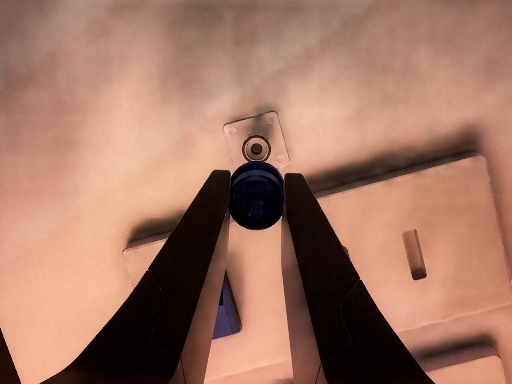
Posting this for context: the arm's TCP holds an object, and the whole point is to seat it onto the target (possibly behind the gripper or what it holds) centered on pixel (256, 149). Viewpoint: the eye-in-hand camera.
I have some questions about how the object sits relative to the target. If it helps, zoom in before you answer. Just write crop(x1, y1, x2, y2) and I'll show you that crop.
crop(180, 110, 310, 240)
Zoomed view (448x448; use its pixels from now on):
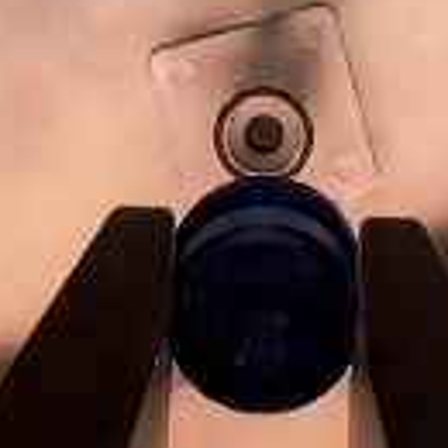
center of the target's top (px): (263, 137)
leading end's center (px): (264, 269)
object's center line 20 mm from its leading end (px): (262, 343)
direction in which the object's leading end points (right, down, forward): [0.01, -0.24, 0.97]
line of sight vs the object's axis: 13.5°
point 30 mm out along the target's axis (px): (262, 181)
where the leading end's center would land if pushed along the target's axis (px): (265, 230)

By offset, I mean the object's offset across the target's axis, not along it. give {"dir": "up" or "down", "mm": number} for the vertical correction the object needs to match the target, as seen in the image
{"dir": "up", "mm": 7.8}

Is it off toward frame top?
No

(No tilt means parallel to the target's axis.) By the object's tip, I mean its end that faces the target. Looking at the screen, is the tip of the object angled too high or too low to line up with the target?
Too high

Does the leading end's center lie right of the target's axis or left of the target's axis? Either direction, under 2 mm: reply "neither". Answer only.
neither
